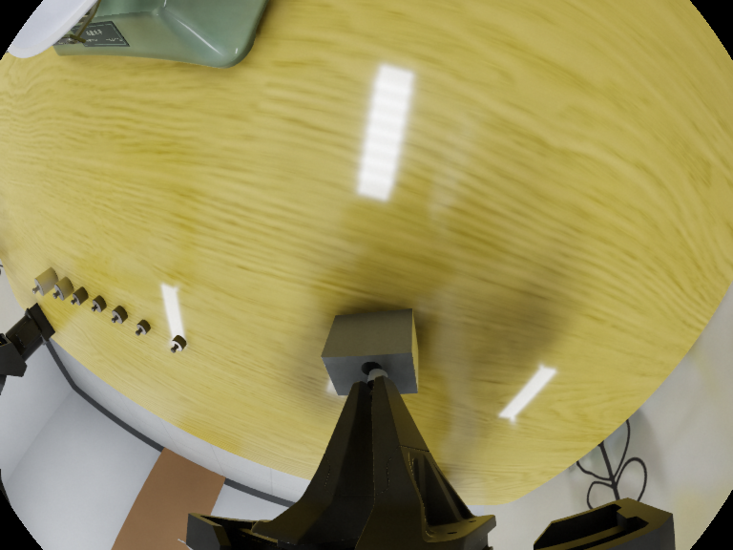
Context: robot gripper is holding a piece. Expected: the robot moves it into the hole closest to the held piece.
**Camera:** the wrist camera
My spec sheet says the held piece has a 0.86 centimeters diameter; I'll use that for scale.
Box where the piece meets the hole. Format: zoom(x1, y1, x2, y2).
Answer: zoom(340, 340, 440, 440)
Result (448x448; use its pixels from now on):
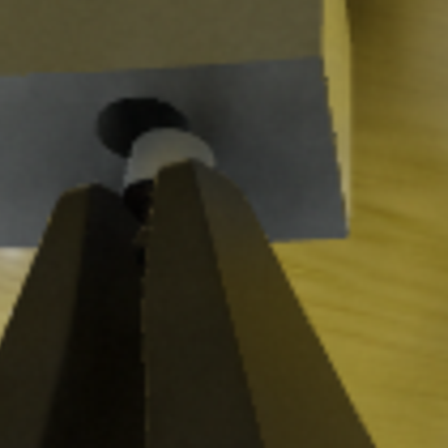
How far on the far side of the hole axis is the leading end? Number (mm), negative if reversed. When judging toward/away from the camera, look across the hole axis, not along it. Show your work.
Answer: Leading end at x=173, y=153, hole at x=143, y=130
Gap along the axis ≈ 1.9 mm
Pushed straight in, it lands at x=175, y=139
Its miss has a component of 4.4 px away from the camera
Scale that way ≈ 6.28 px/mm
Offset = 4.4 / 6.28 = 0.7 mm
Answer: 0.7
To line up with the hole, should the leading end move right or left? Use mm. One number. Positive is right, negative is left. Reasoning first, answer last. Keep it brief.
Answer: Leading end at x=173, y=153, hole at x=143, y=130
Gap along the axis ≈ 1.9 mm
Pushed straight in, it lands at x=175, y=139
Its miss has a component of 32.9 px right
Scale that way ≈ 9.6 px/mm
Offset = 32.9 / 9.6 = 3.4 mm
Answer: -3.4
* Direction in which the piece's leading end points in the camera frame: [0.18, -0.50, 0.85]
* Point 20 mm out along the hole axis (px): x=118, y=284
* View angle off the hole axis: 48°
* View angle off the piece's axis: 50°
